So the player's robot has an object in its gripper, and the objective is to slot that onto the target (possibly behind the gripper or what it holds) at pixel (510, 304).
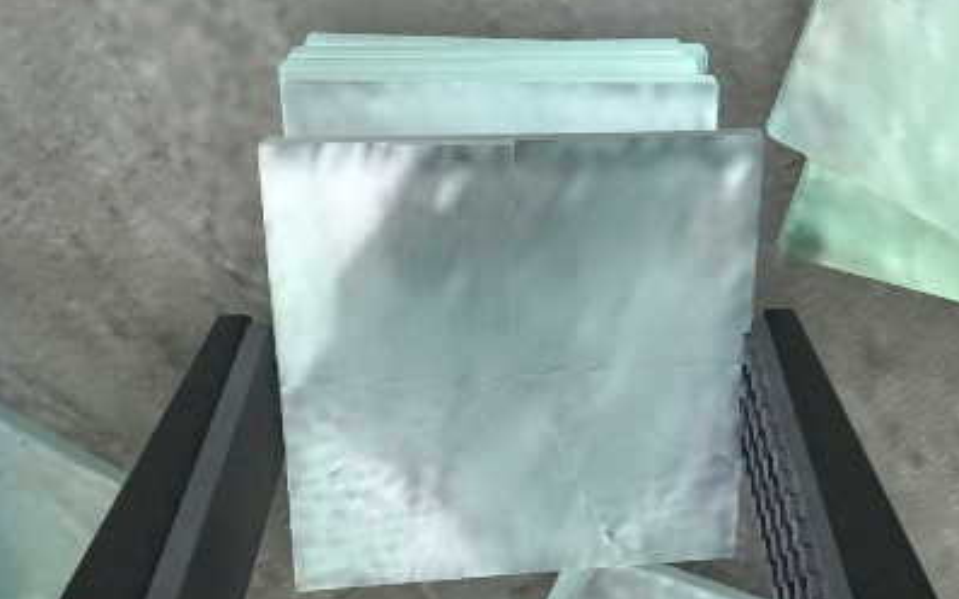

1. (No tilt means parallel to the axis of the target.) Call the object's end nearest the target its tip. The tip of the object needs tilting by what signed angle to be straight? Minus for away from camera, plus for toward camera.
+5°
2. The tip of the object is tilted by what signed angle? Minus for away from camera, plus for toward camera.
-5°
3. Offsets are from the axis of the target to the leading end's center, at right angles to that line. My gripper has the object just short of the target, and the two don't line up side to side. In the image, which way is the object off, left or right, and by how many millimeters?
Right, 1 mm
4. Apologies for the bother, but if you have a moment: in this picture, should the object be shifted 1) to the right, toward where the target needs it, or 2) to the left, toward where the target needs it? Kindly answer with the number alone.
2
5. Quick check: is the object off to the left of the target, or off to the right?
It's off to the right.
